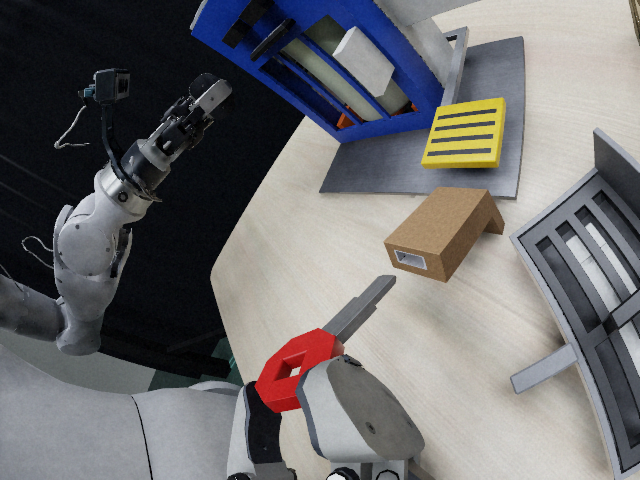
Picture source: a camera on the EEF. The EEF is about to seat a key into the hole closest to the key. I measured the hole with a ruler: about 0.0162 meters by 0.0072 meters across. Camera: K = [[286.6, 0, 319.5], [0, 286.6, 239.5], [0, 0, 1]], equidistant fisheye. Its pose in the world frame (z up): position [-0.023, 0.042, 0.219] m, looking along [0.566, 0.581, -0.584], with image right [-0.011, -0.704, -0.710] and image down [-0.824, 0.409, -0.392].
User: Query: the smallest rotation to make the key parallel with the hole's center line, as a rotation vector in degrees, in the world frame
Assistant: [0, 1, 0]
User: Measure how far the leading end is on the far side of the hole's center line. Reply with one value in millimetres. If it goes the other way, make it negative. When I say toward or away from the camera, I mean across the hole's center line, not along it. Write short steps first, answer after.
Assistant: Leading end at [390, 275], hole at [410, 259]
Gap along the axis ≈ 6.1 mm
Pushed straight in, it lands at [397, 268]
Its miss has a component of 15.2 px away from the camera
Scale that way ≈ 1.03 px/mm
Offset = 15.2 / 1.03 = 14.8 mm
Answer: 14.8
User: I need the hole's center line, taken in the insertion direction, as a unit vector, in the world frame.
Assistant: [0.69, -0.53, -0.49]
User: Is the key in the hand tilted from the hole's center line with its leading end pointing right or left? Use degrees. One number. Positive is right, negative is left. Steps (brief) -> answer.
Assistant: Leading end at [390, 275]
50 mm back along its center line: [321, 346]
If it were straight, that would be at [320, 345]
The difference has a component of 1.3 px right
At about 2.18 px/mm, that's 1.3 / 2.18 = 0.6 mm
Its rear end leans asin(0.6 / 50) = 1° that way, so its leading end points left
Answer: -1
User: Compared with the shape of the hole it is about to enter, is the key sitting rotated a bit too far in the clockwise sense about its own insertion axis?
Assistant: No
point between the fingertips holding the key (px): [295, 365]
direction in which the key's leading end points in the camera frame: [0.71, -0.60, 0.37]
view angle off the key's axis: 63°
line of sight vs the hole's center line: 58°
